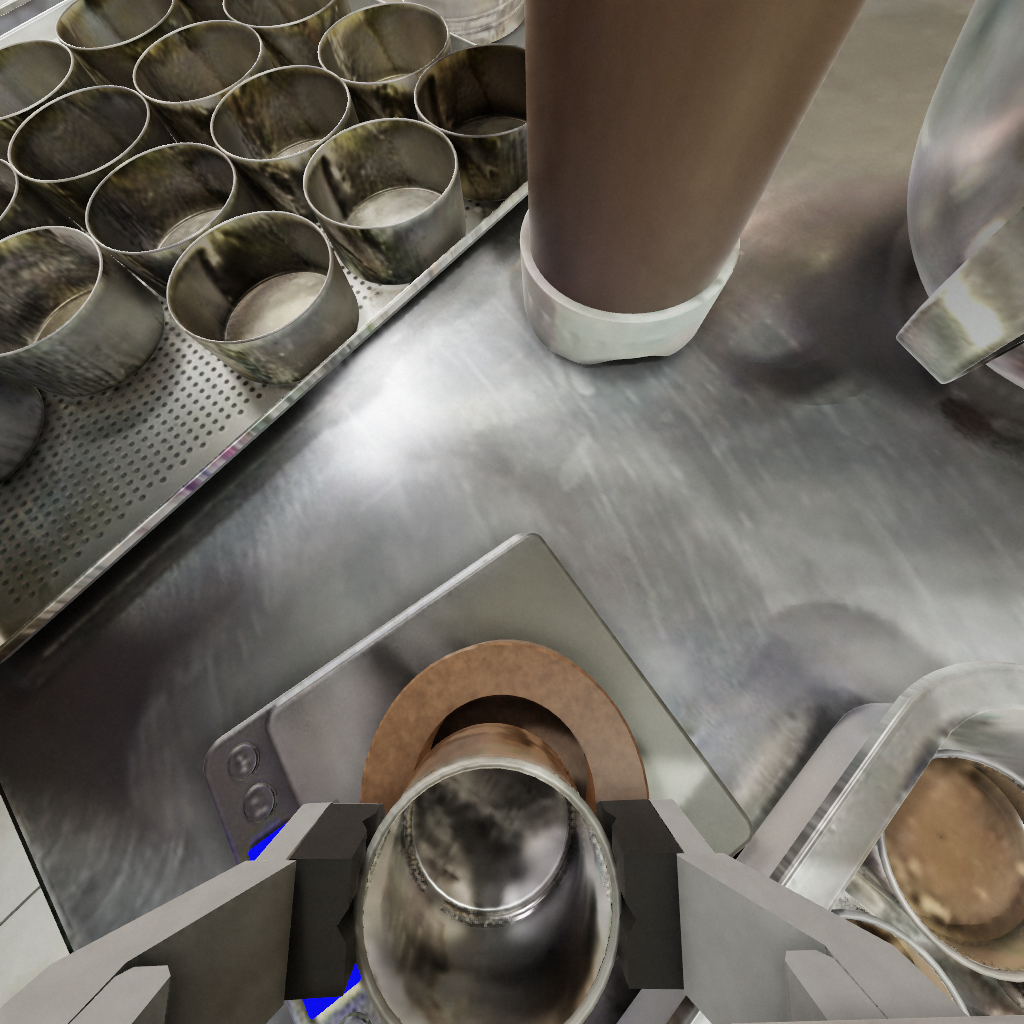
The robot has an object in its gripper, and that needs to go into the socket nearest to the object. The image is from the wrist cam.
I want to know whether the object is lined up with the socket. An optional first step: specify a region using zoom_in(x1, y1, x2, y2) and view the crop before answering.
zoom_in(340, 560, 760, 980)
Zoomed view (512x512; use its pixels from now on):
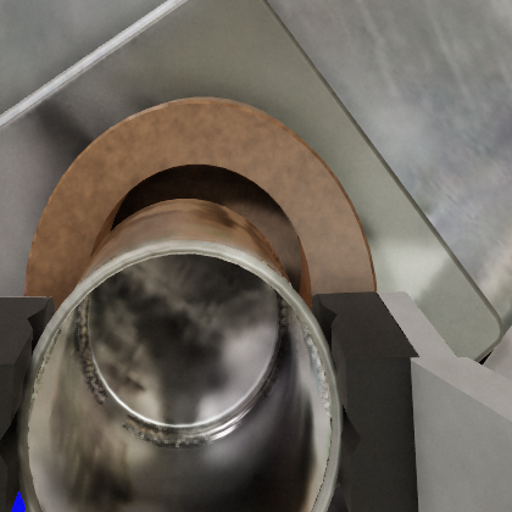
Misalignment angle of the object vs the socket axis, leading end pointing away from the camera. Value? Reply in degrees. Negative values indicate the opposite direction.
-4.7
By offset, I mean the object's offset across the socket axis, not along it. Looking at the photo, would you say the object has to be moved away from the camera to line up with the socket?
No
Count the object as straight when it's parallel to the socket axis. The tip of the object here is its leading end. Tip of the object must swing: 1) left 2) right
2
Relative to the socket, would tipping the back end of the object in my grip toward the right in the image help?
No
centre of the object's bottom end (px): [184, 311]
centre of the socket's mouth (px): [197, 288]
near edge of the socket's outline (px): [222, 167]
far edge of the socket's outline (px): [168, 425]
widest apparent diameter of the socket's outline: 267 px
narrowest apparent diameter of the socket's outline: 225 px
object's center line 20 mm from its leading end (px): [181, 400]
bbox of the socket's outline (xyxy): [86, 164, 311, 430]
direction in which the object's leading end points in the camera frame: [-0.04, 0.18, 0.98]
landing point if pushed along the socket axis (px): [186, 303]
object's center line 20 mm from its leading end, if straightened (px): [168, 381]
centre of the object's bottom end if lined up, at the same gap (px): [195, 296]
